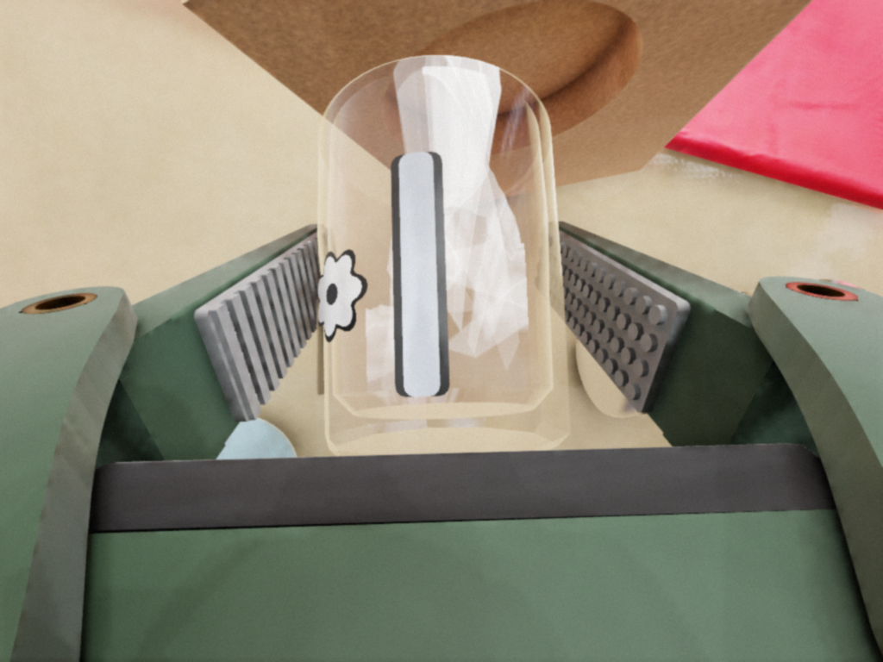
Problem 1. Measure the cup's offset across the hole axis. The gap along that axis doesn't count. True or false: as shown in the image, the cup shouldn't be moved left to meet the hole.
True
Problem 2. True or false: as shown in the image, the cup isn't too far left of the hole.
False
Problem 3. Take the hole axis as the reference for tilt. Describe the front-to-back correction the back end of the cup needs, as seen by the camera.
Leaning away from the camera
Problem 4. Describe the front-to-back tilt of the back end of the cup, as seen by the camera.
Leaning toward the camera
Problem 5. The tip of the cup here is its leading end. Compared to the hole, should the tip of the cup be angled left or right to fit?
Left.
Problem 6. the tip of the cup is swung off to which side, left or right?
right
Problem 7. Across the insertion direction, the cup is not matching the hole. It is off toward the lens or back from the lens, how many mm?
Toward the lens, 3.9 mm.
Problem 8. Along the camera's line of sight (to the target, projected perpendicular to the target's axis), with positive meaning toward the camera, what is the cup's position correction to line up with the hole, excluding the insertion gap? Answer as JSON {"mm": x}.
{"mm": -3.9}
